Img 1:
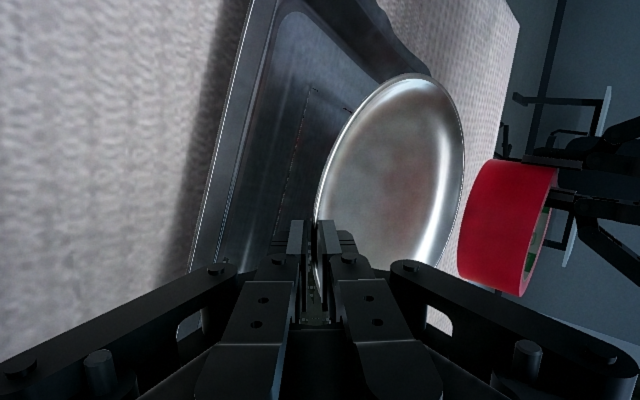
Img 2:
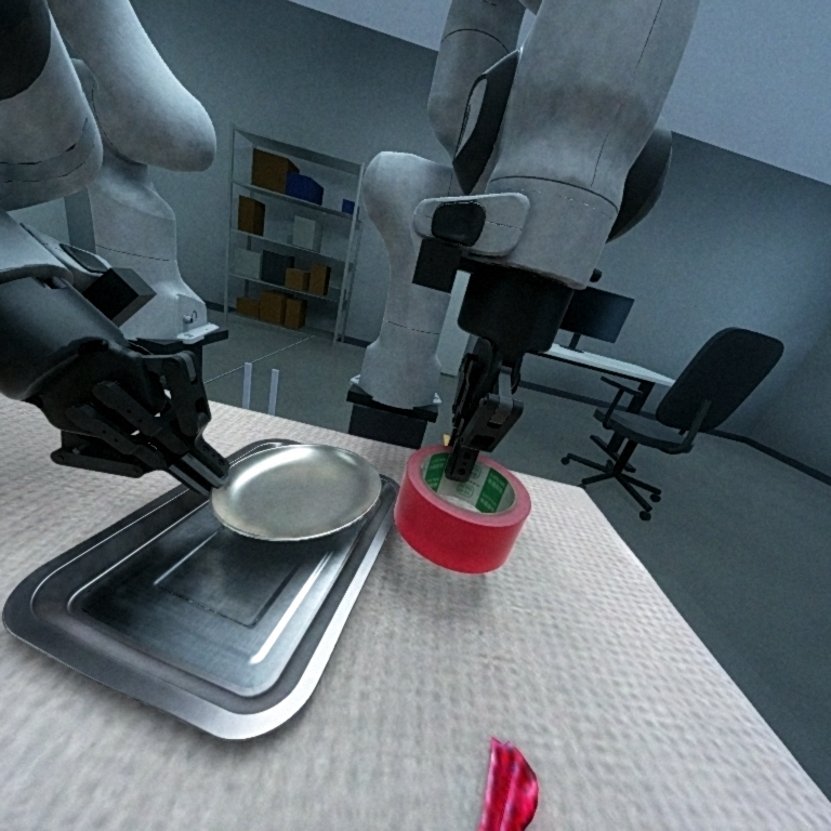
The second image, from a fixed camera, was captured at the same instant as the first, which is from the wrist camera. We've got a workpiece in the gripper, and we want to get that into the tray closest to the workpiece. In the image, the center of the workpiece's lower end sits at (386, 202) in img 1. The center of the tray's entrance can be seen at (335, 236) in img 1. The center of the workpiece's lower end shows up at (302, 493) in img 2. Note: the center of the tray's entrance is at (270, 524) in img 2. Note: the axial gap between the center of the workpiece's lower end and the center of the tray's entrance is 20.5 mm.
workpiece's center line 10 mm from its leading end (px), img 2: (302, 484)
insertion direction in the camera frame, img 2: [-0.25, 0.90, 0.37]
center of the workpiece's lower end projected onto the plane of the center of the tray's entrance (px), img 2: (299, 511)
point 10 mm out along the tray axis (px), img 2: (271, 515)
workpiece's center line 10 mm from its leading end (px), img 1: (401, 206)
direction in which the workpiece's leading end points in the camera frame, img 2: [-0.12, 0.92, 0.38]
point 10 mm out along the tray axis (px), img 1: (349, 240)
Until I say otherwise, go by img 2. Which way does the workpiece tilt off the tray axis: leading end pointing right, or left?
right
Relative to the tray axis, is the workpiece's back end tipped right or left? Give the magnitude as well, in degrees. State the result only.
left, 7°
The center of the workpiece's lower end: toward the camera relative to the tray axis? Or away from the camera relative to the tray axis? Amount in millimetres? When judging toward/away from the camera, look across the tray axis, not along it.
away, 17.4 mm
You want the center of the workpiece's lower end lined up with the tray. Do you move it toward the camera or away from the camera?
toward
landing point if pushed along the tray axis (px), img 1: (356, 195)
